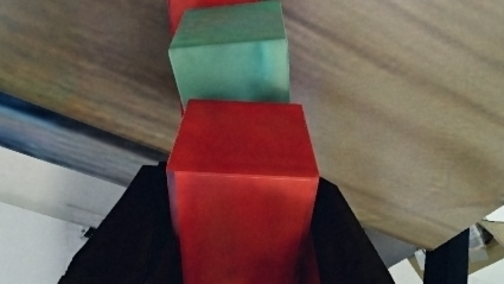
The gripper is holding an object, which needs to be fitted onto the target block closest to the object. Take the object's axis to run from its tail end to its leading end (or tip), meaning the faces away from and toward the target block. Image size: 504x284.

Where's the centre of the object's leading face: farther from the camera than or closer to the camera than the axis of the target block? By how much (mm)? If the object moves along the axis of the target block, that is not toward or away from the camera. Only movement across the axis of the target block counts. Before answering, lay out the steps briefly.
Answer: Leading end at (241,185), target block at (240,136)
Gap along the axis ≈ 5.5 mm
Pushed straight on, it lands at (241,172)
Its miss has a component of 36.0 px farther from the camera
Scale that way ≈ 2.31 px/mm
Offset = 36.0 / 2.31 = 15.6 mm
Final answer: Farther, 15.6 mm
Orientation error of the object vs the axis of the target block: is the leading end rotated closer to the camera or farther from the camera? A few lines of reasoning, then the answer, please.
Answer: If it were straight, the object would be seen about 49° from end-on
It's seen about 42° from end-on
Its tail end leans 49 - 42 = 7° closer to the camera, so its leading end points farther from the camera
Final answer: Farther
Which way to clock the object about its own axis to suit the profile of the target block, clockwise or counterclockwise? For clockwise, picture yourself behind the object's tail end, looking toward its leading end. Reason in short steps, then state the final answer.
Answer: Across its leading end, its midline runs from (192,183) to (290,187)
Matched to the target block, that would run from (193,188) to (290,181)
So it's rolled about 9° clockwise
Final answer: Counterclockwise
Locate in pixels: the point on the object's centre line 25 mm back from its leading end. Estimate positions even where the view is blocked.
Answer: (238,253)
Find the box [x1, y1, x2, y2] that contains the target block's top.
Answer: [165, 37, 294, 202]
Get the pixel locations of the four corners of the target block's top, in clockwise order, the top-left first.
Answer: (165,49), (288,37), (294,198), (208,202)
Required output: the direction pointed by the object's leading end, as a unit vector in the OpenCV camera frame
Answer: [0.03, -0.49, 0.87]
